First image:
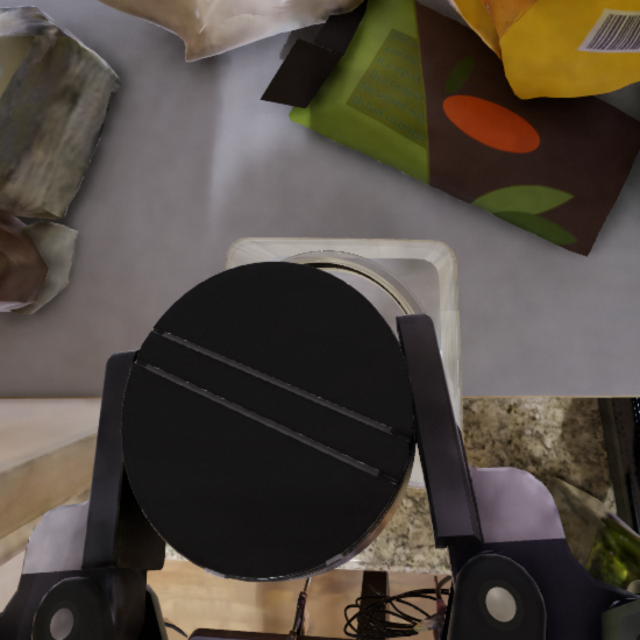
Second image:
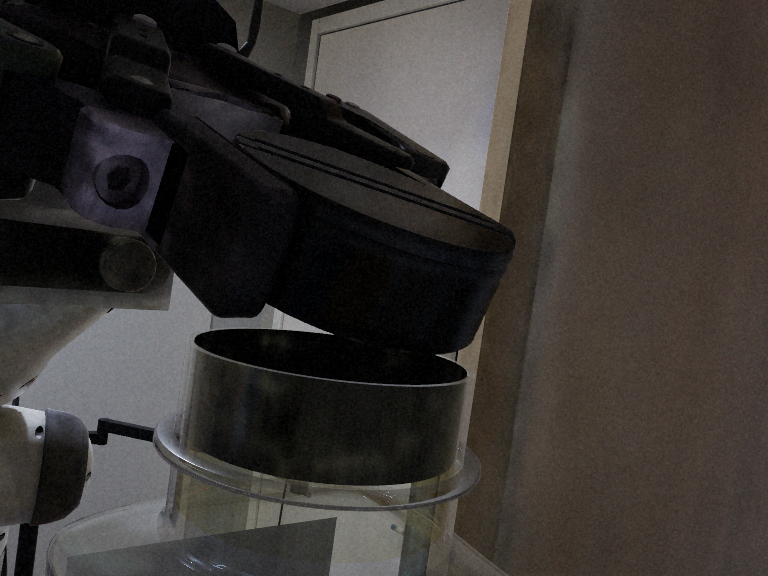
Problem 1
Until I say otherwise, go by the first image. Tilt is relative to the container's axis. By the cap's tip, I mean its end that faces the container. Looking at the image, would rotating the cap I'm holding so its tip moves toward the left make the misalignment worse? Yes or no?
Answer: No
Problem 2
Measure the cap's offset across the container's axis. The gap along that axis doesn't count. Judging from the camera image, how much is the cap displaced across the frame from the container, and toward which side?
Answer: 7.0 mm toward the left
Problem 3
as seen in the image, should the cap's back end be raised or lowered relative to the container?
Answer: it should be lowered.
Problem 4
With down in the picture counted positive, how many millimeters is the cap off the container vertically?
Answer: 10.0 mm
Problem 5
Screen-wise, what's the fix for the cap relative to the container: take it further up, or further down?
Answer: Take it further up on the screen.
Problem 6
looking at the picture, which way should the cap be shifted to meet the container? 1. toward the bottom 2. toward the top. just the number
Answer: 2
